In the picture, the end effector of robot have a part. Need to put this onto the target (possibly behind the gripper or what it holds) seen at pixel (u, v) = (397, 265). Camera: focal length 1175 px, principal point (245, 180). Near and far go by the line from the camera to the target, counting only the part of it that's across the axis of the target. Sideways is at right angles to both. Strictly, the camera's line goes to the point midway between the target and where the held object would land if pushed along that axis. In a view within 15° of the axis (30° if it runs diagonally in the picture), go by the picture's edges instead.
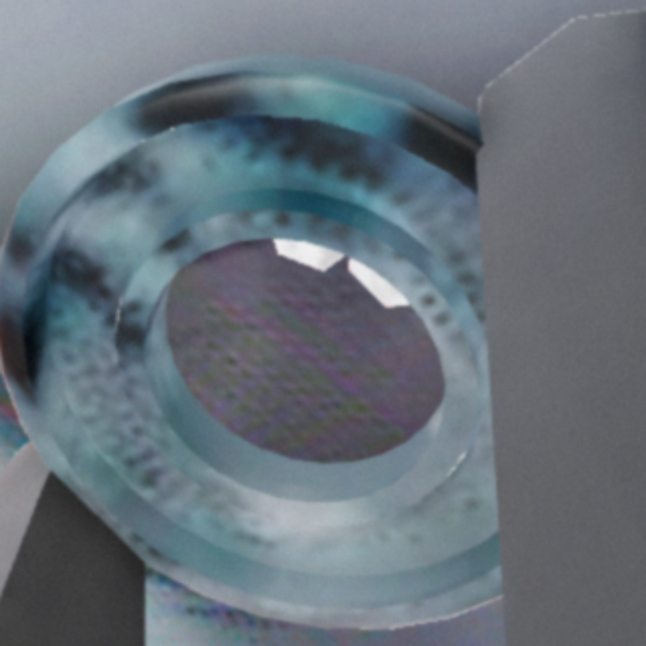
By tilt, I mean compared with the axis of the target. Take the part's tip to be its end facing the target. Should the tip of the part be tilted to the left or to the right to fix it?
The tip should be tilted to the right.
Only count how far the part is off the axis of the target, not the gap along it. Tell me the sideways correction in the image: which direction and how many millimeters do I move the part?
Right, 4 mm
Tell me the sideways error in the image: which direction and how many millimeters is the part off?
Left, 4 mm
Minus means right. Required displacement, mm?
-4 mm
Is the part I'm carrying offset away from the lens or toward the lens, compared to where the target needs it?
It's offset toward the lens.
